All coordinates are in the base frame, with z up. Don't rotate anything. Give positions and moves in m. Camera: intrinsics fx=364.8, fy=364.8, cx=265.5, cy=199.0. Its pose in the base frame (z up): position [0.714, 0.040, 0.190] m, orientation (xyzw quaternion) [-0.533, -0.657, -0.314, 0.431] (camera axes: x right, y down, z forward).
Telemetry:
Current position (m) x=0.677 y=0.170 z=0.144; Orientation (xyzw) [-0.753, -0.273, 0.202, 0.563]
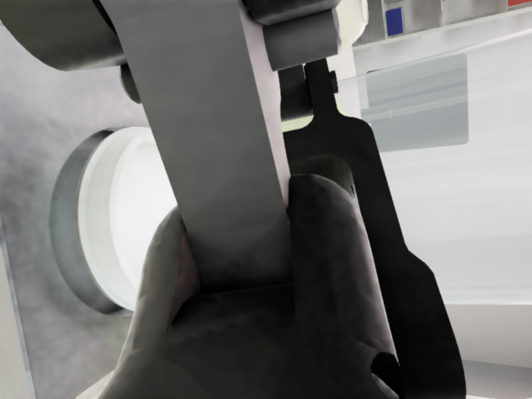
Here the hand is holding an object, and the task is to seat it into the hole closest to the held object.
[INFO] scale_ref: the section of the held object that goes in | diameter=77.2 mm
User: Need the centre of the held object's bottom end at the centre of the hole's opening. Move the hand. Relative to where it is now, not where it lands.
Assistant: x=0.001 y=0.000 z=-0.006
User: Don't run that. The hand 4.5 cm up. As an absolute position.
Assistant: x=0.677 y=0.170 z=0.189
